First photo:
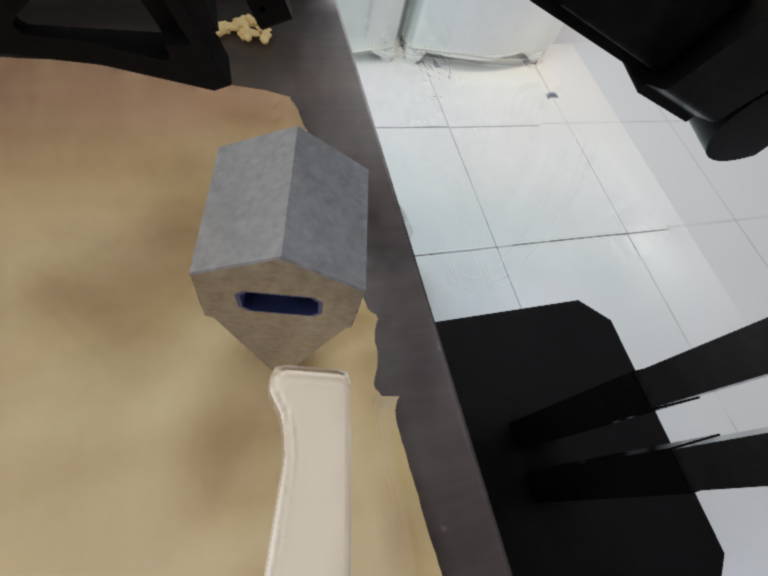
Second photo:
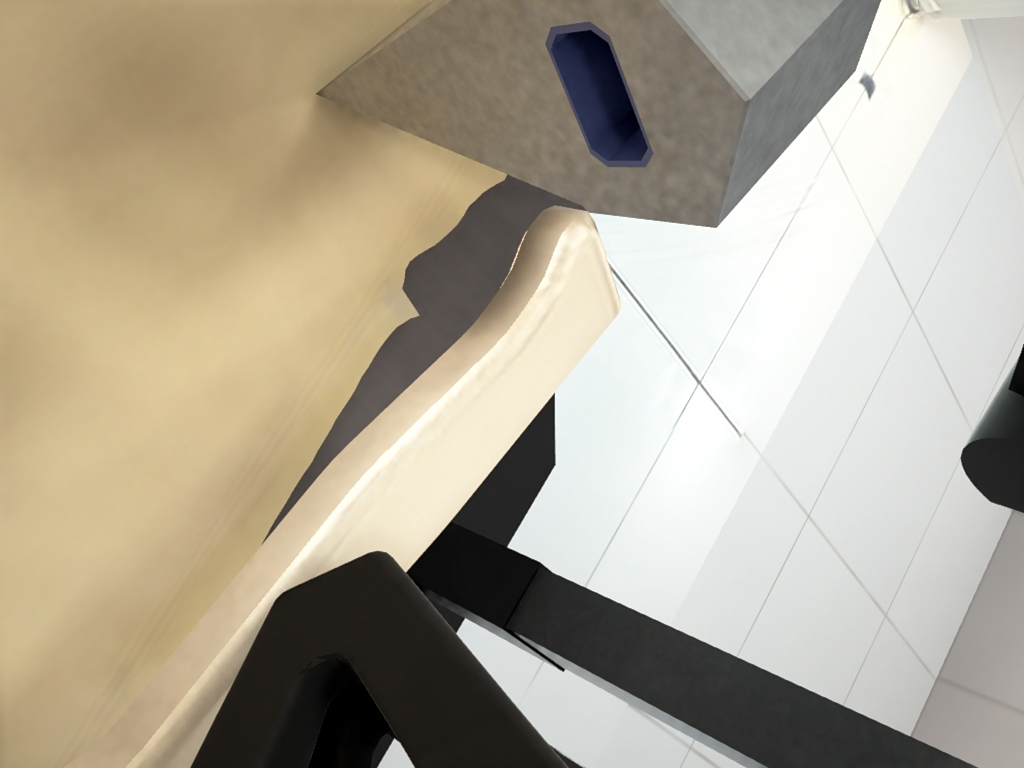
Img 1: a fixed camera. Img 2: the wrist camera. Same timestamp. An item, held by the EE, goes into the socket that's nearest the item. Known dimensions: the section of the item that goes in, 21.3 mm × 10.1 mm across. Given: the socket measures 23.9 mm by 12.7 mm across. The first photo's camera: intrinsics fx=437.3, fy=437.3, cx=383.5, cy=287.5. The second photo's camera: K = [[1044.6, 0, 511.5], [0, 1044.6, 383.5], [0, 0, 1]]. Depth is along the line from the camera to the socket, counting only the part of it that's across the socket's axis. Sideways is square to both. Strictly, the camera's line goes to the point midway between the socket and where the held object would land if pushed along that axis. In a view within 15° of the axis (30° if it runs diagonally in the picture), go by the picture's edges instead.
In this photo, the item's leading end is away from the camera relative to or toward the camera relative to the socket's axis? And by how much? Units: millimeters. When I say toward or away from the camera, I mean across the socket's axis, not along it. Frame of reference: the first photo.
Toward, 12.5 mm

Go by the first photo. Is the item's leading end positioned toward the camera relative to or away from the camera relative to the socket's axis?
Toward

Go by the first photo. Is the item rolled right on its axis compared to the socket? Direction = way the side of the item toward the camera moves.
Yes

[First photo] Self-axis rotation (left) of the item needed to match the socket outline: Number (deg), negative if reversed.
9

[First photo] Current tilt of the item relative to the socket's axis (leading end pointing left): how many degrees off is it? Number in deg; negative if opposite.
1

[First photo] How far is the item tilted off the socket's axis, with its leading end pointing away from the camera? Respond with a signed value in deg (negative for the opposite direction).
1

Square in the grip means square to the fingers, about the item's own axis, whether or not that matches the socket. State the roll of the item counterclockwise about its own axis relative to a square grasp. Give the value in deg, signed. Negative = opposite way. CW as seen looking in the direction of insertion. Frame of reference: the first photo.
-7
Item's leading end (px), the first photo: [310, 370]
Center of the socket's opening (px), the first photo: [280, 304]
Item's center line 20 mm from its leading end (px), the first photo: [306, 450]
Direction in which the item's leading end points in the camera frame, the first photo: [-0.03, -0.88, 0.48]
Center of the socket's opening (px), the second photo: [599, 99]
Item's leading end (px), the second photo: [590, 253]
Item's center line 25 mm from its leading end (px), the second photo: [487, 371]
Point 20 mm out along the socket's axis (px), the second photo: [521, 173]
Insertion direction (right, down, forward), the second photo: [0.62, -0.67, 0.40]
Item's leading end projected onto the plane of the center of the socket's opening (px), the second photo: [681, 158]
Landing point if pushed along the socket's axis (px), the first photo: [317, 289]
